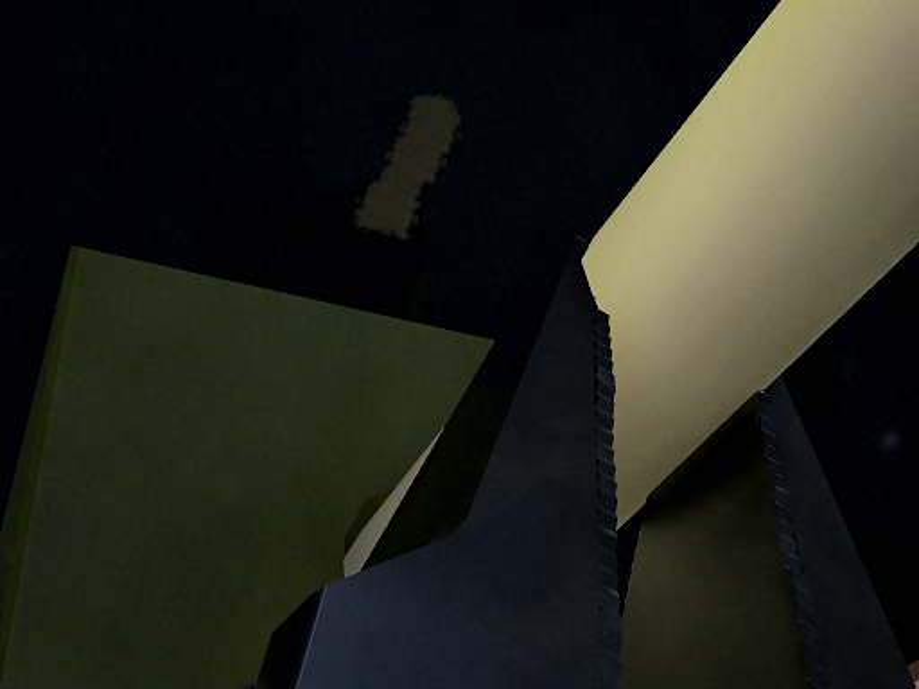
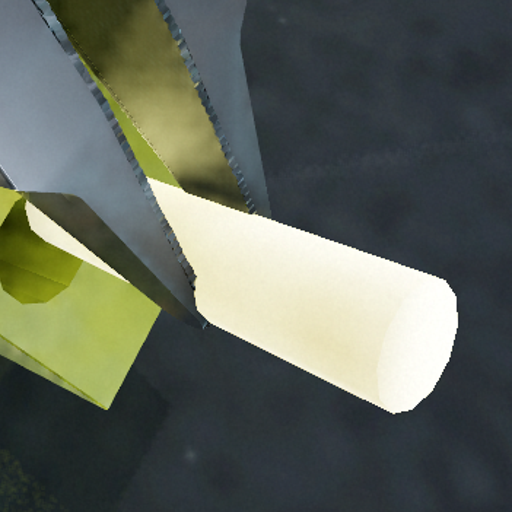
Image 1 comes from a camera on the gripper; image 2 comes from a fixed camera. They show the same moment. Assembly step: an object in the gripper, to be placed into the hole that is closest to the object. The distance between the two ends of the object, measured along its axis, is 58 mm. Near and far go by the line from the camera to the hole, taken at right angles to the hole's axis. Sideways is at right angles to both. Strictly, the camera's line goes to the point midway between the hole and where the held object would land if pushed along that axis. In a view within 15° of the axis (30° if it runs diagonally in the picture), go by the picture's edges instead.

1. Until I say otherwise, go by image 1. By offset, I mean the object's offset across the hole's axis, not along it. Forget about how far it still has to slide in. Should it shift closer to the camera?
No
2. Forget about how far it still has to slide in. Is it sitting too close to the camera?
Yes
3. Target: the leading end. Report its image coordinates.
(421, 593)
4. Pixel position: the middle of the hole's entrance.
(443, 570)
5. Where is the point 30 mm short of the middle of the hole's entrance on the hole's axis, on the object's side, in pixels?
(602, 348)
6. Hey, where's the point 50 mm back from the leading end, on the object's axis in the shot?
(858, 112)
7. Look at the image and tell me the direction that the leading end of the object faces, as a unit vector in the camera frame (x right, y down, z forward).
[-0.48, 0.65, 0.59]
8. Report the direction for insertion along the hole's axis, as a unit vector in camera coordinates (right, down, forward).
[-0.40, 0.68, 0.62]
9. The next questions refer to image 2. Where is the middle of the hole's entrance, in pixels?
(43, 245)
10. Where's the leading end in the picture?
(63, 197)
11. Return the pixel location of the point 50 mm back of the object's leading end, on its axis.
(348, 317)
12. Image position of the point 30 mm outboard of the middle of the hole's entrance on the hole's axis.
(186, 295)
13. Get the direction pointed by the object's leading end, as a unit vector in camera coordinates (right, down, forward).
[-0.60, -0.21, 0.77]
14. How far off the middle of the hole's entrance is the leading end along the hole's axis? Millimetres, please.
7.0 mm
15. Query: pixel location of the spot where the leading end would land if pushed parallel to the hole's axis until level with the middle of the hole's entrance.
(34, 189)
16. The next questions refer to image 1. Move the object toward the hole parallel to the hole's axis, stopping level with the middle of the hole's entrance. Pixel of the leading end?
(389, 638)
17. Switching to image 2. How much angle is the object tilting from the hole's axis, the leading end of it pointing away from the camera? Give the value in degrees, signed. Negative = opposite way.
2
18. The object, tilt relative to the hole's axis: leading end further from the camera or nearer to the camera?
further
